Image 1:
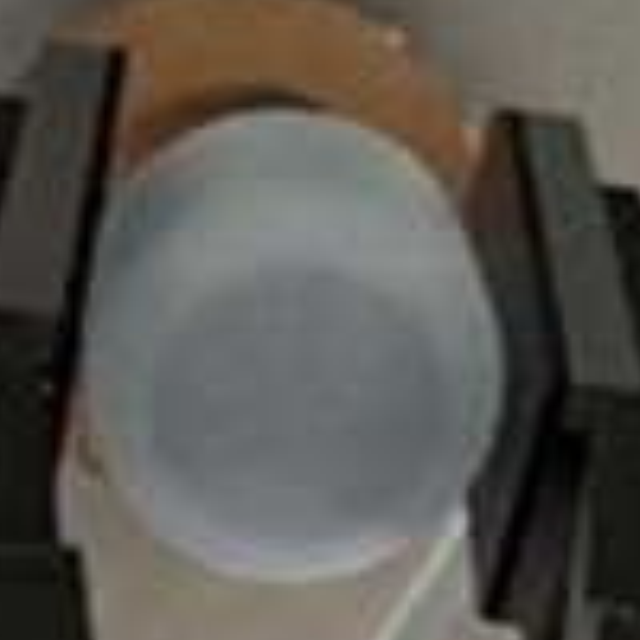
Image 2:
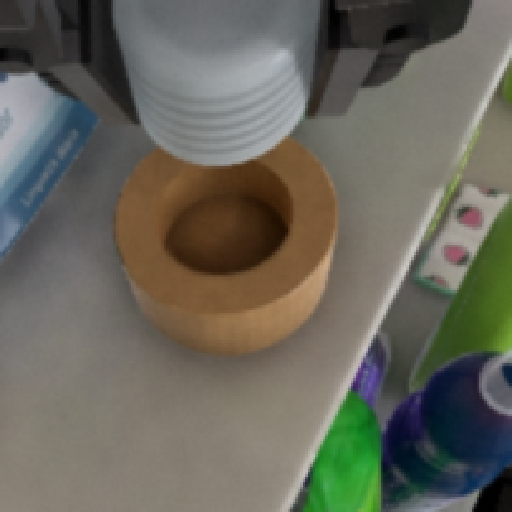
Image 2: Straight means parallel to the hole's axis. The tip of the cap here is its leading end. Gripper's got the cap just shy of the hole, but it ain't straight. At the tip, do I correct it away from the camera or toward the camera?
Toward

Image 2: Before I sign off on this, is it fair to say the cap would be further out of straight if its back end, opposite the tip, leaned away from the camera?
No

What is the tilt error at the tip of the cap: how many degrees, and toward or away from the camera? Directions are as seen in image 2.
12° away from the camera

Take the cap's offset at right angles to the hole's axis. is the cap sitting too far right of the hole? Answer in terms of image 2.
yes
